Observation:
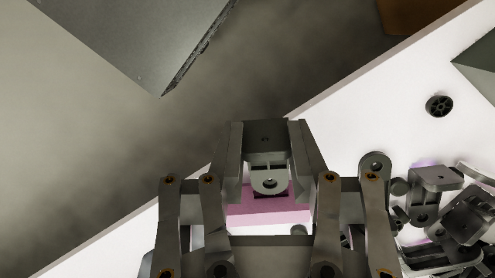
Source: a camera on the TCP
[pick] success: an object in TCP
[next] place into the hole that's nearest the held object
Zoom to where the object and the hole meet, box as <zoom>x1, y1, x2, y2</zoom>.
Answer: <zoom>200, 100, 330, 230</zoom>
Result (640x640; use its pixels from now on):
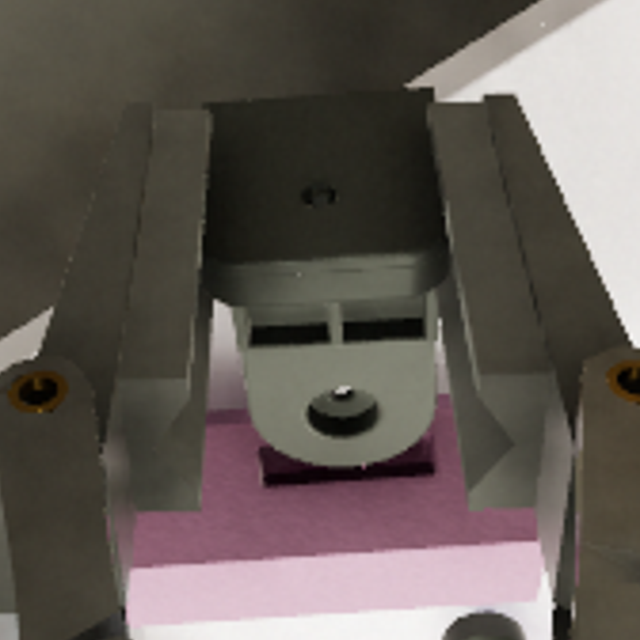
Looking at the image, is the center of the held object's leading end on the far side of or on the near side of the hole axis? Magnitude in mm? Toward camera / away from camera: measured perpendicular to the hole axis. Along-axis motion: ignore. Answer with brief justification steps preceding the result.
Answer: Leading end at (346, 453), hole at (346, 460)
Gap along the axis ≈ 3.5 mm
Pushed straight in, it lands at (347, 461)
Its miss has a component of 1.2 px to the near side
Scale that way ≈ 4.74 px/mm
Offset = 1.2 / 4.74 = 0.3 mm
Final answer: Near side, 0.3 mm
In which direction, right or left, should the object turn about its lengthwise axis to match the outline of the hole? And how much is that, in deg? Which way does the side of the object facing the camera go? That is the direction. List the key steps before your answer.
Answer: Across its leading end, its midline runs from (311, 455) to (383, 451)
Matched to the hole, that would run from (311, 456) to (383, 450)
So it's rolled about 2° left
Final answer: Right, 2°
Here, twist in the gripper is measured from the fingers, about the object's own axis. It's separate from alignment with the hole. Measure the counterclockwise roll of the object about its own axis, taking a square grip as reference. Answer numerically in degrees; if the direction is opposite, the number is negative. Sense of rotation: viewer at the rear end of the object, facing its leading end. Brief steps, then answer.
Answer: Across its leading end, its midline runs from (311, 455) to (383, 451)
Square in the fingers, that would run from (311, 455) to (383, 451)
So it's rolled about 0°
Final answer: 0
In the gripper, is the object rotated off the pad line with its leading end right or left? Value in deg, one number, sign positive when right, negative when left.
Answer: 3
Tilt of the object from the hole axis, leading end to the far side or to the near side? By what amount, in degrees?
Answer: Near side, 14°
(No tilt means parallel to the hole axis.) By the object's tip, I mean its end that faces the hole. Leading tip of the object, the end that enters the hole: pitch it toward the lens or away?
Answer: Away
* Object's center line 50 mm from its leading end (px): (330, 263)
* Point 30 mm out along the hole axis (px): (339, 387)
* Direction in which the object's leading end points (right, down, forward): [0.11, 0.77, 0.63]
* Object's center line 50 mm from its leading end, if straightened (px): (334, 320)
